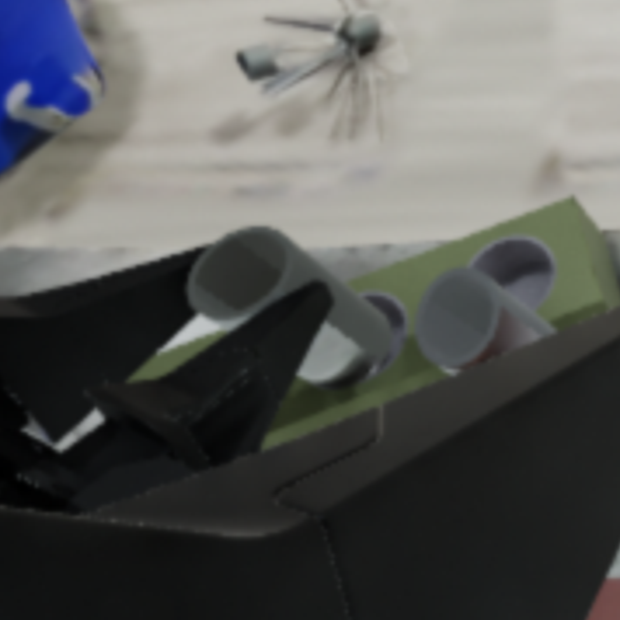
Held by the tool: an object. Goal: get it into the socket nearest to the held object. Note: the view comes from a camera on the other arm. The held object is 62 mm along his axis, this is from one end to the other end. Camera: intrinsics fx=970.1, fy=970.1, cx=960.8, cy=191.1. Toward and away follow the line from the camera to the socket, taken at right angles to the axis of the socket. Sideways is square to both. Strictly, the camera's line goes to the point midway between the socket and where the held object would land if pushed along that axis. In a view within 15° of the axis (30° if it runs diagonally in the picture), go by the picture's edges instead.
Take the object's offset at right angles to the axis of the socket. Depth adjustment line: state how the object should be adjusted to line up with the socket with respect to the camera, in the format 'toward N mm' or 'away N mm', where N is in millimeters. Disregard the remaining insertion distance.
away 7.5 mm

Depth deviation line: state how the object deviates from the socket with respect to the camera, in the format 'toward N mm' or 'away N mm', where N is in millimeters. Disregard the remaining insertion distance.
toward 7.5 mm

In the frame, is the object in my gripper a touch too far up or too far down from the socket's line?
down

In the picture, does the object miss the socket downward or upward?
It misses downward in the picture.

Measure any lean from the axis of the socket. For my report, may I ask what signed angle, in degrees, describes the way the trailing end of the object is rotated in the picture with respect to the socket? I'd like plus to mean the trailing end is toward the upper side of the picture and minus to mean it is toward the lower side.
+2°

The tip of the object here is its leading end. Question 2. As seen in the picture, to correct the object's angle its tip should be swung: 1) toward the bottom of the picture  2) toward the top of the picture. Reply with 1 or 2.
2
